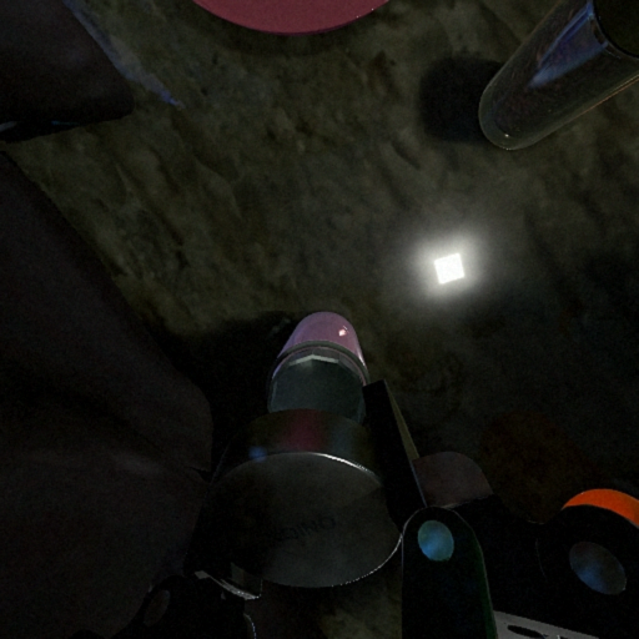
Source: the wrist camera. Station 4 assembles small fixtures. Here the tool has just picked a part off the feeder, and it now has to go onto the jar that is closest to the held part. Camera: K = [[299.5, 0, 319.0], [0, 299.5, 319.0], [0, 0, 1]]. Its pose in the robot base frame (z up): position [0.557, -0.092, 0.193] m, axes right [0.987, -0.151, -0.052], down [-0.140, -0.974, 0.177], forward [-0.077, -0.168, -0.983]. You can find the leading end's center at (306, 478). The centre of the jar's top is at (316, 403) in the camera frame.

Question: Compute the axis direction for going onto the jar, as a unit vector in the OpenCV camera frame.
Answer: [0.05, -0.18, 0.98]

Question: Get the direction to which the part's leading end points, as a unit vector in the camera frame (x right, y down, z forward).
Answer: [0.04, -0.37, 0.93]

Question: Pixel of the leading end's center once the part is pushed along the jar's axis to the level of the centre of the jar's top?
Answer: (315, 409)

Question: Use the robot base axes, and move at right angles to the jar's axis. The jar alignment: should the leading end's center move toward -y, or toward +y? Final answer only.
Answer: +y

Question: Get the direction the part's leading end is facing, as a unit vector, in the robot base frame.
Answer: [0.02, 0.19, -0.98]

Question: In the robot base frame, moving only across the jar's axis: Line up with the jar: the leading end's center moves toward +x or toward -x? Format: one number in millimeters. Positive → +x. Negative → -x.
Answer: +1

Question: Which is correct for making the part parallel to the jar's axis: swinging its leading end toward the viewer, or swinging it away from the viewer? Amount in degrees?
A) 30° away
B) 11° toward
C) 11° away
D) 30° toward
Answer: C

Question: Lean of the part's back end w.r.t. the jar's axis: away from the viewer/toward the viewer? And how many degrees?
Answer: away, 11°

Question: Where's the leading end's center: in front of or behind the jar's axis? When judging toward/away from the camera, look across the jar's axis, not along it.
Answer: behind

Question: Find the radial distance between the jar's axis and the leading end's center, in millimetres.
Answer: 2 mm
